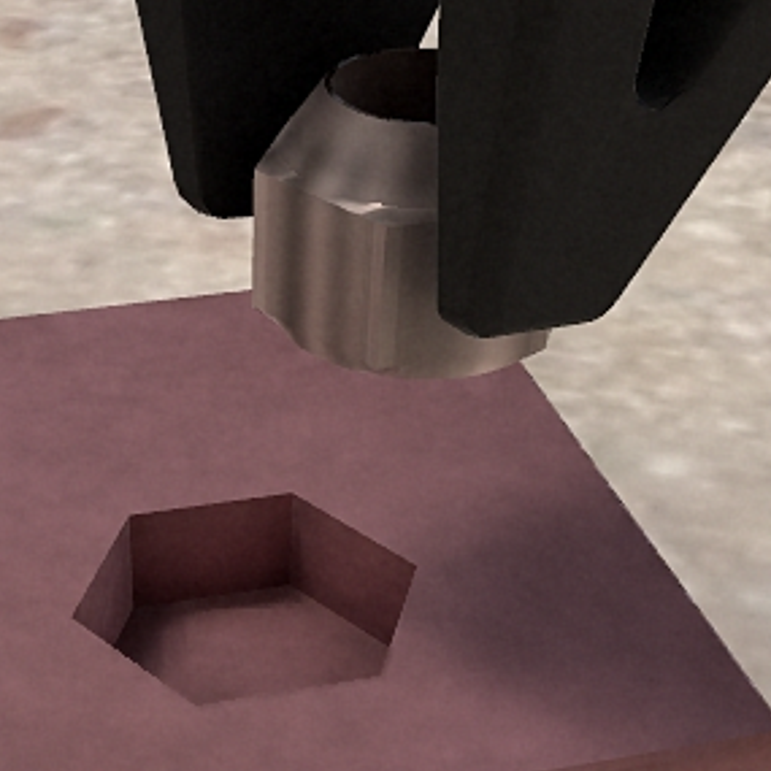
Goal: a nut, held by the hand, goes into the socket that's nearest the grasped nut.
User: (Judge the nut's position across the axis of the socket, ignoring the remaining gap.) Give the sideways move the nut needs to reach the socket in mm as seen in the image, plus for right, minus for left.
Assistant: -10.9 mm
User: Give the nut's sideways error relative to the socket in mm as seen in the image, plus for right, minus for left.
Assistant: +10.9 mm
